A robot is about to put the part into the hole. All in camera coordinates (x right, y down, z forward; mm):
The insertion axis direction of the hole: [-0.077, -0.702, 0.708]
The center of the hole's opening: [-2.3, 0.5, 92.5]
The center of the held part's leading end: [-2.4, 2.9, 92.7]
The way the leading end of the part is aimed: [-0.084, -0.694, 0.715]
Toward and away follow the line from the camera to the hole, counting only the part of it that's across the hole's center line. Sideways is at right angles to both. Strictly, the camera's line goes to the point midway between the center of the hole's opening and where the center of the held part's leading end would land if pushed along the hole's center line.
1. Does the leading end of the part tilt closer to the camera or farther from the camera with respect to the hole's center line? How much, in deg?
1° farther

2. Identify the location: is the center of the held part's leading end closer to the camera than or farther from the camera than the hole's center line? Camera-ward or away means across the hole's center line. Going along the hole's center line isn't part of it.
Farther

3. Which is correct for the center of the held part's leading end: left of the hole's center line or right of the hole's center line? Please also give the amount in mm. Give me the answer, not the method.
0.2 mm left
